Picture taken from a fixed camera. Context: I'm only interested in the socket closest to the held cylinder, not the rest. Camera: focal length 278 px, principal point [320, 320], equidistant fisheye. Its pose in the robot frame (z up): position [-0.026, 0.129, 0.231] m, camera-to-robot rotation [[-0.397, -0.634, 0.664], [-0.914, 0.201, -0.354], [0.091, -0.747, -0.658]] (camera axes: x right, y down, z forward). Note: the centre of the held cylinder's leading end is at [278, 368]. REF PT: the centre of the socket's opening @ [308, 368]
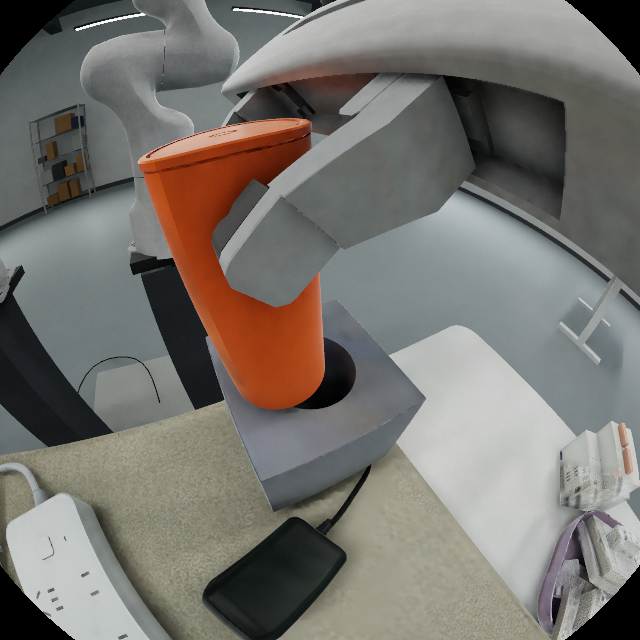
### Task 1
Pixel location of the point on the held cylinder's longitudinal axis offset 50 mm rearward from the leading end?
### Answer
[257, 290]
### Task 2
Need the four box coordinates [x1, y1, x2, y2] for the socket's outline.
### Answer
[260, 334, 355, 409]
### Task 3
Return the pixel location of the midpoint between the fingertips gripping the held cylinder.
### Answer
[213, 230]
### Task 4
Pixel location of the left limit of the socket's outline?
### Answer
[260, 366]
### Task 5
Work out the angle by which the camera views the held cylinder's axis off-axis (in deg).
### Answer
35.1 degrees
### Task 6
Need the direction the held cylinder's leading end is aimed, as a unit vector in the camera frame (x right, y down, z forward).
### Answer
[0.05, 0.69, 0.73]
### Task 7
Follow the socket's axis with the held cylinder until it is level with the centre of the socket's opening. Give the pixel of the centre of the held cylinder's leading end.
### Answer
[278, 374]
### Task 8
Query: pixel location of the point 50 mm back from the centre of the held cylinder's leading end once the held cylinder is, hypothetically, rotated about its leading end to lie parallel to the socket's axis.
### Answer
[277, 282]
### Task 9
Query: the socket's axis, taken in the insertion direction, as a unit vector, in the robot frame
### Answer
[0.00, 0.00, -1.00]
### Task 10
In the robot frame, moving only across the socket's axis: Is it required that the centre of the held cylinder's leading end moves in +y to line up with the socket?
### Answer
No
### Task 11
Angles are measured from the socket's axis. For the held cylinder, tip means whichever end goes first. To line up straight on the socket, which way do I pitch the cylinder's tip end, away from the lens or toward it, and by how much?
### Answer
Toward the lens, 4.9°
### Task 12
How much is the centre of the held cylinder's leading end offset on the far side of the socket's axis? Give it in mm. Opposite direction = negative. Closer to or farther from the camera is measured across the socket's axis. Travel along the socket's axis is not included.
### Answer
-4.8
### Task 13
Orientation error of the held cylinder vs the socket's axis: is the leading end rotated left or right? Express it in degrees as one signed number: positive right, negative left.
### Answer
8.0
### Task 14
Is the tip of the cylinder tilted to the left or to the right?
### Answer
The tip is tilted to the right.
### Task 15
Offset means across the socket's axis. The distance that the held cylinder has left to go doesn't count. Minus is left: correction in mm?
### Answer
15.0 mm
